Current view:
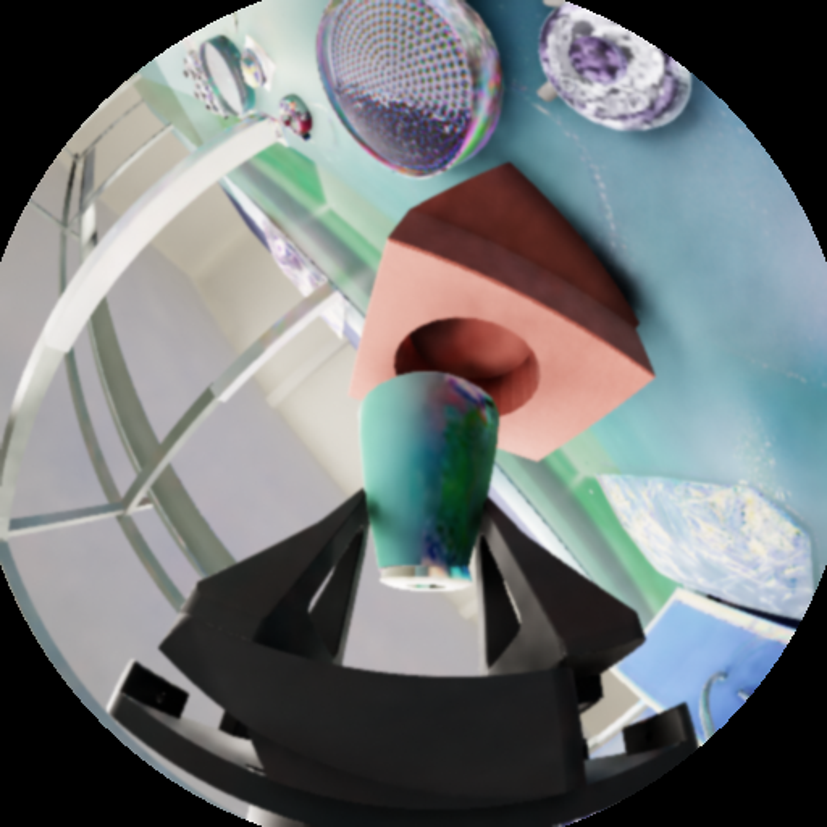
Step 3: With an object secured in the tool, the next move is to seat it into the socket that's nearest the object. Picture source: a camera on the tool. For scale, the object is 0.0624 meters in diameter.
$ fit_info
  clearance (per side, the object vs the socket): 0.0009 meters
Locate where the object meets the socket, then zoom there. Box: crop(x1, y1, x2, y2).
crop(200, 170, 690, 660)
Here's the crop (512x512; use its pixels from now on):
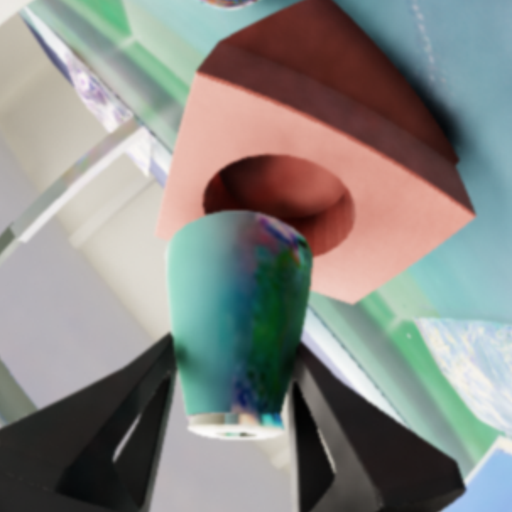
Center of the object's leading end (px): (239, 258)
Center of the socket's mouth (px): (278, 216)
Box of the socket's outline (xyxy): [203, 154, 355, 260]
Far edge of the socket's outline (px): (268, 259)
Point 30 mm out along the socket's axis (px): (270, 277)
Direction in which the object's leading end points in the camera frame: [0.06, -0.77, 0.64]
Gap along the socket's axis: 14 mm
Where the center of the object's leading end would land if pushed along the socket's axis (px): (244, 234)
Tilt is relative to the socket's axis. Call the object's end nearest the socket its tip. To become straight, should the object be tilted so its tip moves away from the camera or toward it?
It should be tilted so its tip moves toward the camera.
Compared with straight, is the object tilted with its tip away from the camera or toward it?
It's tilted with its tip away from the camera.
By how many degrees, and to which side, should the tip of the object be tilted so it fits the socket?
8° to the right
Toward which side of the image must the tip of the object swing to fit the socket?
Right
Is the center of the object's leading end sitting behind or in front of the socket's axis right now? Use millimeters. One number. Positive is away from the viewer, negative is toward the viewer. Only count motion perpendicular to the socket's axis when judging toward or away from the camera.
16
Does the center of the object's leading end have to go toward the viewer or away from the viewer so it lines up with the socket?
Toward
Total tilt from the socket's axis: 10 deg
